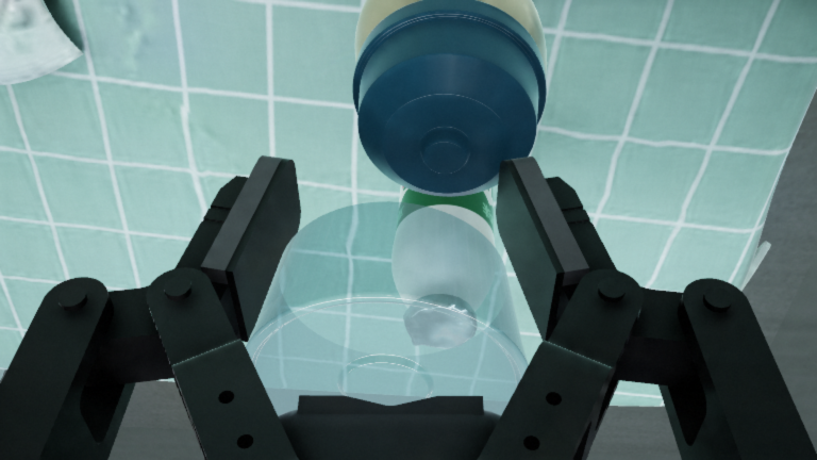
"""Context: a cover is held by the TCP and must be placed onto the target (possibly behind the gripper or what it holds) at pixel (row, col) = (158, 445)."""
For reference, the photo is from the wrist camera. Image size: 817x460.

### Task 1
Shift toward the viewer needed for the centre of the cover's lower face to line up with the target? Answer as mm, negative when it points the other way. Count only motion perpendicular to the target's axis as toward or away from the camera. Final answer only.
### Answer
7.8

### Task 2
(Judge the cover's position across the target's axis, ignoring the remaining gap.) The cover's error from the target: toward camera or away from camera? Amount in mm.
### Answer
Away from camera, 7.8 mm.
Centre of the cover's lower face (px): [392, 286]
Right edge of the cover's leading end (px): [507, 293]
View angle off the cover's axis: 48 deg
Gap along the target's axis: 33.2 mm
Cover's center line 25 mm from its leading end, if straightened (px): [382, 386]
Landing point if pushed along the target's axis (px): [403, 180]
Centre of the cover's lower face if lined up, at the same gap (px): [440, 264]
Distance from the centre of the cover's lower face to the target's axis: 12.2 mm
